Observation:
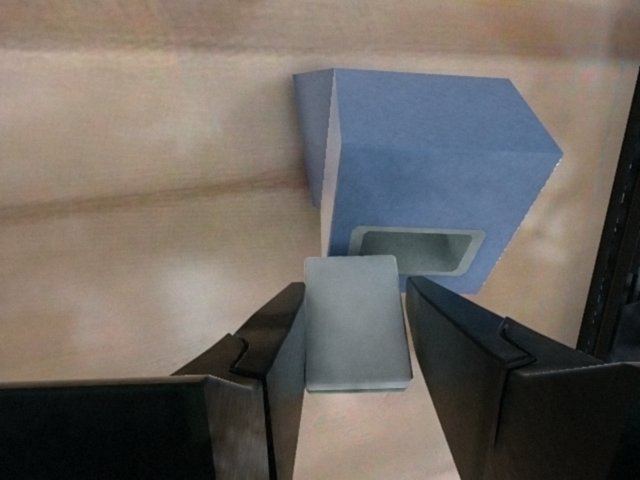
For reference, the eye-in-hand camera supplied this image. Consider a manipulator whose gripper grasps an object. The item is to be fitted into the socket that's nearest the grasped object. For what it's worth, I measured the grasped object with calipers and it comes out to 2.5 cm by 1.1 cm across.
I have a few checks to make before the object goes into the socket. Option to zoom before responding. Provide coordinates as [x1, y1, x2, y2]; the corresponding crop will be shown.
[150, 110, 500, 460]
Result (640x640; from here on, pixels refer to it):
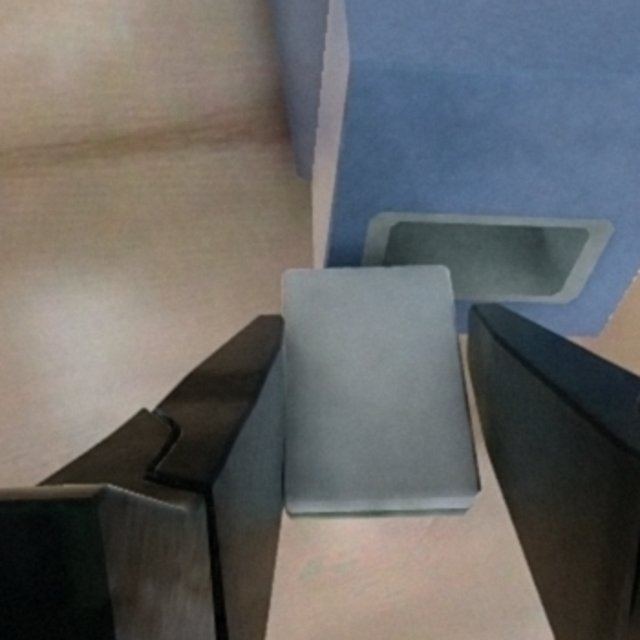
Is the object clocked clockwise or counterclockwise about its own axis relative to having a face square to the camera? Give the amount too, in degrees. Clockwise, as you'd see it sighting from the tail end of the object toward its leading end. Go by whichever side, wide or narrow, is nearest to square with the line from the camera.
4° clockwise
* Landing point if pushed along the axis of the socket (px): [362, 269]
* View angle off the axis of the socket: 51°
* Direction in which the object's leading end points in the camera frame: [-0.02, -0.83, 0.56]
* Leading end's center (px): [363, 282]
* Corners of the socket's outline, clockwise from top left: [391, 220], [593, 228], [558, 296], [376, 290]
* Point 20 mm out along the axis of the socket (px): [505, 370]
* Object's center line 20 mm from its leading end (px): [372, 405]
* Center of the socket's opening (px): [480, 260]
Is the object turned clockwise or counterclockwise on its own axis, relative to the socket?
Counterclockwise
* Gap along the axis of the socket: 2.7 mm
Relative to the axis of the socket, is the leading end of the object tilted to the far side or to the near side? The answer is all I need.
Near side
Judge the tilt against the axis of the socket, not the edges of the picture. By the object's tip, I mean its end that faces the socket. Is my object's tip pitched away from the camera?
No.
